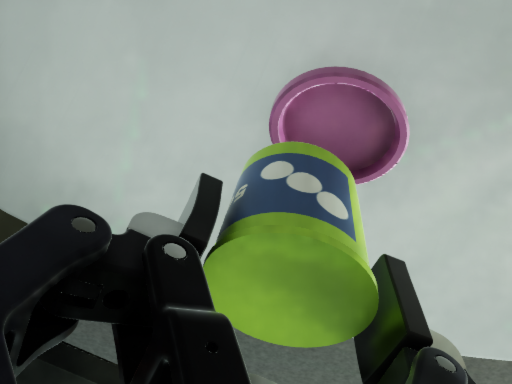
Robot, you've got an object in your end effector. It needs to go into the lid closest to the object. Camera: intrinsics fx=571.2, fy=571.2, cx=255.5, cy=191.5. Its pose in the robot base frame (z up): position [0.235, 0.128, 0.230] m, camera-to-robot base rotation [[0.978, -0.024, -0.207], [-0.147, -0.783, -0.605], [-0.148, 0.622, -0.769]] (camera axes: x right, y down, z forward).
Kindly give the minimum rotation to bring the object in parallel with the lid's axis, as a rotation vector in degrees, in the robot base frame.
[0, 0, 0]
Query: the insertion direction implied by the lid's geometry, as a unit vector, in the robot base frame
[0.00, 0.00, -1.00]
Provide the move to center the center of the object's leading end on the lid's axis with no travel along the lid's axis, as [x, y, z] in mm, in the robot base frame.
[11.7, -0.1, 0.0]
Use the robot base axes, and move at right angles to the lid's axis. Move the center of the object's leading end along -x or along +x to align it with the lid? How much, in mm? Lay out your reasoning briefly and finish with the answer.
Move right ≈ 11.5 mm, along [0.99, -0.17, 0.00]
Move to the far side ≈ -1.9 mm, along [-0.17, -0.99, 0.00]
x: 11.5 × 0.99 + -1.9 × -0.17 = 11.7 mm
So: +x, 11.7 mm
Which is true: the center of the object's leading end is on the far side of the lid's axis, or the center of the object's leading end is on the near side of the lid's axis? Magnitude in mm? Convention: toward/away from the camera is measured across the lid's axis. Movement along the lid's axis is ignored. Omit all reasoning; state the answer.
Far side, 1.9 mm
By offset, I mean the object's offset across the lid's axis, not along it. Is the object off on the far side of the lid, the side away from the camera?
Yes
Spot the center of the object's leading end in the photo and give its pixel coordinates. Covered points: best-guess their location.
[298, 185]
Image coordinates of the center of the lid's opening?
[337, 134]
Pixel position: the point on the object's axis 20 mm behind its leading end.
[291, 226]
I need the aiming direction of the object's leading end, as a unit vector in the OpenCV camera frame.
[0.15, -0.63, 0.76]
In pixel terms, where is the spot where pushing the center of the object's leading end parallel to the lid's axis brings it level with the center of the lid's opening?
[305, 135]
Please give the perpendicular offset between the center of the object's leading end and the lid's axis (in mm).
11.7 mm
